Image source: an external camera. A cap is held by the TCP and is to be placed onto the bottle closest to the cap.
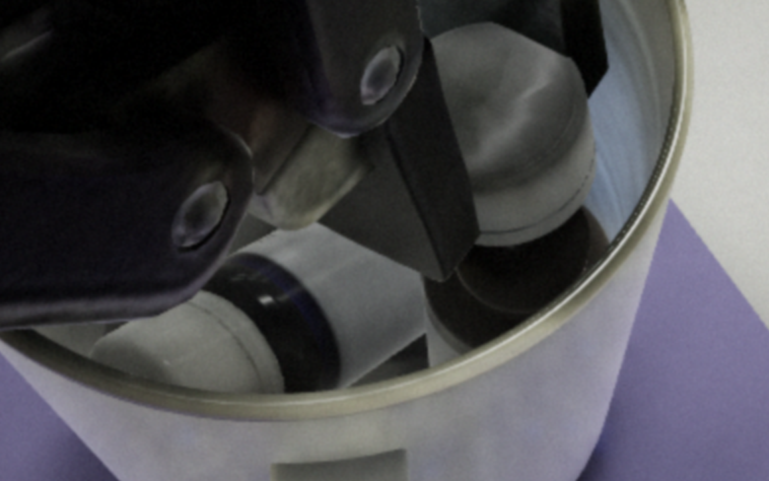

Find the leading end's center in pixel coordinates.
[503, 164]

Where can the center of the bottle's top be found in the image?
[522, 235]

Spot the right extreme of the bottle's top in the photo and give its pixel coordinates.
[590, 239]

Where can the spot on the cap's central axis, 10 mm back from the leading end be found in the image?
[490, 117]

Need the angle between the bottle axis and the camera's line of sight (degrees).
25 degrees

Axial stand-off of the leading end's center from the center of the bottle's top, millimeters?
8 mm

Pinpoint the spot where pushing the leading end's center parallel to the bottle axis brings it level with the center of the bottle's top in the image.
[501, 196]

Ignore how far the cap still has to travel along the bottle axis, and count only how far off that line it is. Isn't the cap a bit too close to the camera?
No

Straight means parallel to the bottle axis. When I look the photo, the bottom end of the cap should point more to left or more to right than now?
left

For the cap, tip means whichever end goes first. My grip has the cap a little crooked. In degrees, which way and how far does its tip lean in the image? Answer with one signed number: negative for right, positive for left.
-9°

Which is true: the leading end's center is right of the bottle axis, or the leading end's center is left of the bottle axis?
left

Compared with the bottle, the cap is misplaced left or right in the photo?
Left
